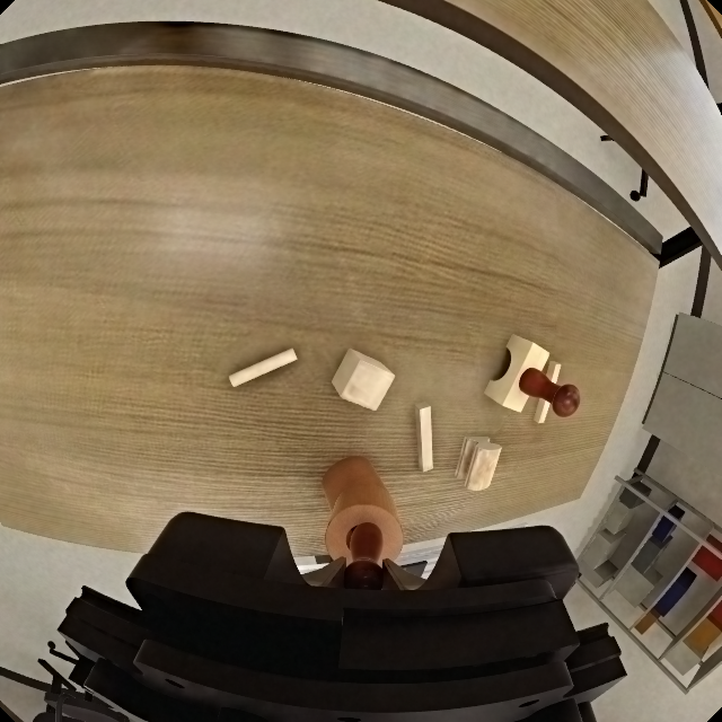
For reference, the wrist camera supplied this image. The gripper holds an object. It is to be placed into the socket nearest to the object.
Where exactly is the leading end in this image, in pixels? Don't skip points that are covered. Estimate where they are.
(367, 535)
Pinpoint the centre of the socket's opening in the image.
(364, 540)
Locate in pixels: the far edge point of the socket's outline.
(363, 556)
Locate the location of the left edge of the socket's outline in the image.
(345, 540)
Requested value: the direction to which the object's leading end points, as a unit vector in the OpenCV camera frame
[0.04, 0.17, 0.98]
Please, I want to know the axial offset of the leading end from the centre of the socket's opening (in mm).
1.3 mm
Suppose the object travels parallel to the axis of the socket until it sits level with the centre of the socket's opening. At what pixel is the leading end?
(367, 534)
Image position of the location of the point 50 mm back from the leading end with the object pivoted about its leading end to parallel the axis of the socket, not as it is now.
(367, 572)
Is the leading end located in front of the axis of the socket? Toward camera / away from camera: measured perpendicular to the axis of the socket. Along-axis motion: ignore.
yes
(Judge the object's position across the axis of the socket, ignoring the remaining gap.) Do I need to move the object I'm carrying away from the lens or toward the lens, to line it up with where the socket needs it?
I need to move it away from the lens.
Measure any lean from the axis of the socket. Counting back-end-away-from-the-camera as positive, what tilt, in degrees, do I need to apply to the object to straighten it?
3.1 degrees
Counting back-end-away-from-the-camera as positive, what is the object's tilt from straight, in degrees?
-3.1 degrees
